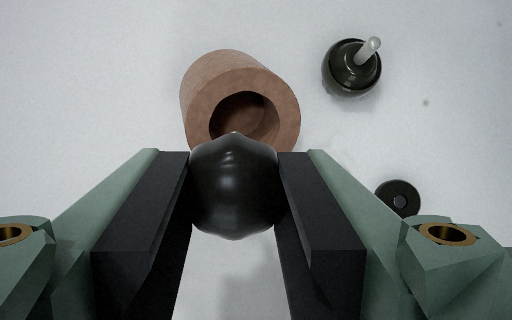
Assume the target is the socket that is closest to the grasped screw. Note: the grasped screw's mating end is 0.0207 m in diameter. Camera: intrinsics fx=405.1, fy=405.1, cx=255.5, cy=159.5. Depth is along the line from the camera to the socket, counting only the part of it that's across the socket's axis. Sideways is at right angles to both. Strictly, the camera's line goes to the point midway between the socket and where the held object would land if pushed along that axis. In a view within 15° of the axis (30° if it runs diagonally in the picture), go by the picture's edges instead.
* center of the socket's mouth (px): [245, 126]
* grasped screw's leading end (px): [234, 139]
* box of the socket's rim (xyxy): [208, 90, 280, 160]
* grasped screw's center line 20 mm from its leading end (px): [234, 172]
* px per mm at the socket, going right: 3.1
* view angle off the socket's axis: 21°
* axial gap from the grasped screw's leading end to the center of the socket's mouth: 6.6 mm
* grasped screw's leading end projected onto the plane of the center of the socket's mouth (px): [231, 132]
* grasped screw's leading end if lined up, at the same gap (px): [249, 133]
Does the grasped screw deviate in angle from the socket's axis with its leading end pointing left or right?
right
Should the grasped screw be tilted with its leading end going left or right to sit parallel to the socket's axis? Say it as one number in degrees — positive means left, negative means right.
12
